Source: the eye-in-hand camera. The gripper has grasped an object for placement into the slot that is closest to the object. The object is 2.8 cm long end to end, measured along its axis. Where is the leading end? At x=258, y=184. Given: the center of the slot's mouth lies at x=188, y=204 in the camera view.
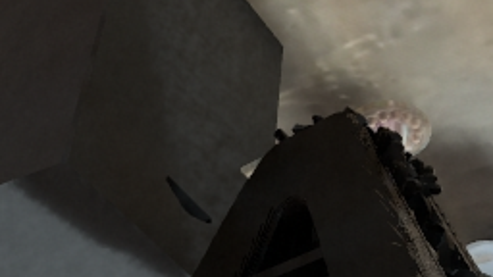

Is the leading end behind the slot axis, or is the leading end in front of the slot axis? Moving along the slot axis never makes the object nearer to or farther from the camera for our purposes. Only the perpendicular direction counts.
in front
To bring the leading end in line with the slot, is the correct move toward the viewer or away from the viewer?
away
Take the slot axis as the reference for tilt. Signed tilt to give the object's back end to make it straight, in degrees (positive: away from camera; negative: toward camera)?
+3°
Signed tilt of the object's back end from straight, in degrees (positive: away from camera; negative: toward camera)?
-3°
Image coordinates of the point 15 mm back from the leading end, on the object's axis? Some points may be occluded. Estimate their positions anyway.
x=344, y=150
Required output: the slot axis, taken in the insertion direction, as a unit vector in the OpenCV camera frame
[-0.88, 0.34, 0.34]
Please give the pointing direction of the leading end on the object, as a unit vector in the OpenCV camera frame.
[-0.84, 0.40, 0.38]
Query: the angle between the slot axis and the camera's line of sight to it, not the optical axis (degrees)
60 degrees
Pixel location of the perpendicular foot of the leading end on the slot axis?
x=264, y=180
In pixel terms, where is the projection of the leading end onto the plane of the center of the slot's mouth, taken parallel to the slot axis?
x=181, y=209
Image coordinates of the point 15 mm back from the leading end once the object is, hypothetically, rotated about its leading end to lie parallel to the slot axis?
x=349, y=155
